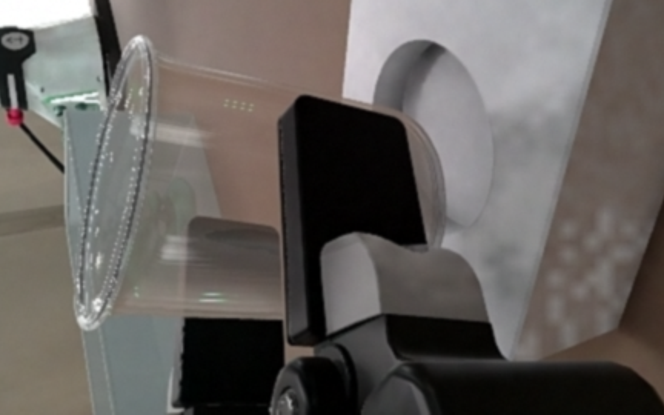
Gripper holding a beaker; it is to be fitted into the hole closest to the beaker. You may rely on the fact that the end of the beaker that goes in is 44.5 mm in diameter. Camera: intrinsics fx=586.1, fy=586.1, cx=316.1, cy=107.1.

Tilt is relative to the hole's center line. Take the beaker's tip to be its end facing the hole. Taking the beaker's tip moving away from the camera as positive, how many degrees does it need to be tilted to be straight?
-5°
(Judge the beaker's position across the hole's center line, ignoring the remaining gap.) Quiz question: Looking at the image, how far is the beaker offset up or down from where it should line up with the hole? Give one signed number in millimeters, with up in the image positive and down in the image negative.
-15.5 mm
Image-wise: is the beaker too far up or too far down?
Too far down
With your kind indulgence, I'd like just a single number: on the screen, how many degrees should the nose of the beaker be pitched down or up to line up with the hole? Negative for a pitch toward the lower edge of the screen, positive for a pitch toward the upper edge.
+17°
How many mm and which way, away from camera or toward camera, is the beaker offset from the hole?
10.9 mm toward the camera.
